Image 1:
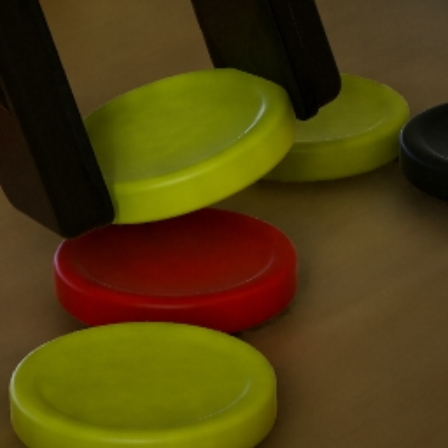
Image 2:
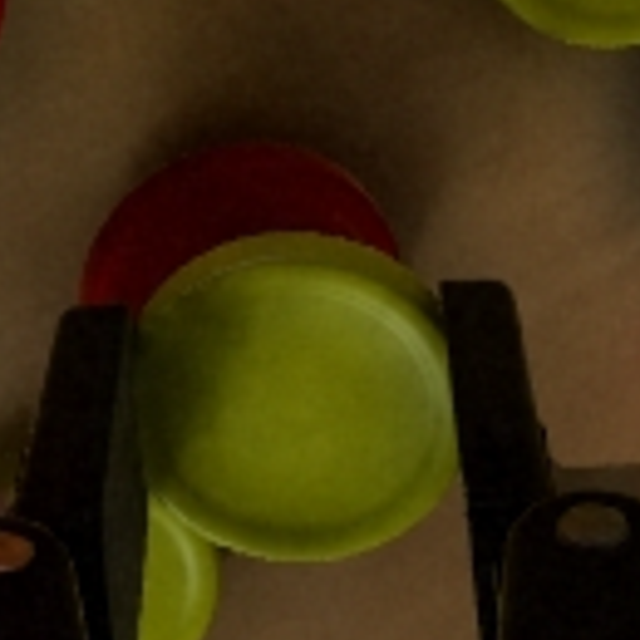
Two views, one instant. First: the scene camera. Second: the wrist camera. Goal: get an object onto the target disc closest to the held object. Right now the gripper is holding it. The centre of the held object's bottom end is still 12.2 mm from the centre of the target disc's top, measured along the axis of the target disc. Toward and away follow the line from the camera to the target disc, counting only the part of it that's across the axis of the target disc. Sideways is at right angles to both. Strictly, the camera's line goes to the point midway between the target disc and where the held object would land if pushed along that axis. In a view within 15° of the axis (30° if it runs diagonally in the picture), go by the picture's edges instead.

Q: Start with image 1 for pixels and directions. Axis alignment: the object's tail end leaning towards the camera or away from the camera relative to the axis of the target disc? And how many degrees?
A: Towards, 3 degrees

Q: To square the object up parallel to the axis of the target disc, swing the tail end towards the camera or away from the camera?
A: Away

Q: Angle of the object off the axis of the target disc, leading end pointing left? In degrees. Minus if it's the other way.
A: -16

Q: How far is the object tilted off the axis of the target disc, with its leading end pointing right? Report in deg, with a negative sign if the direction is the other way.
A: 16
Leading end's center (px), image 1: [180, 163]
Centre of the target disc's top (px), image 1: [175, 251]
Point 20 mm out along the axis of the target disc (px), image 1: [171, 107]
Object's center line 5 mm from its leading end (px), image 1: [168, 129]
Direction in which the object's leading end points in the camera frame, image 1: [0.32, 0.86, 0.39]
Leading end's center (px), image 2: [294, 382]
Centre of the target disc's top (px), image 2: [249, 310]
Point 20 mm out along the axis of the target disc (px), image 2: [309, 431]
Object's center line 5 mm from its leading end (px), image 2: [295, 411]
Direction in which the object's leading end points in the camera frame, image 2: [0.08, -0.32, 0.94]
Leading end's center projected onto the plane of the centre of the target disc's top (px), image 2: [258, 311]
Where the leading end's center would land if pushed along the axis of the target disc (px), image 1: [182, 250]
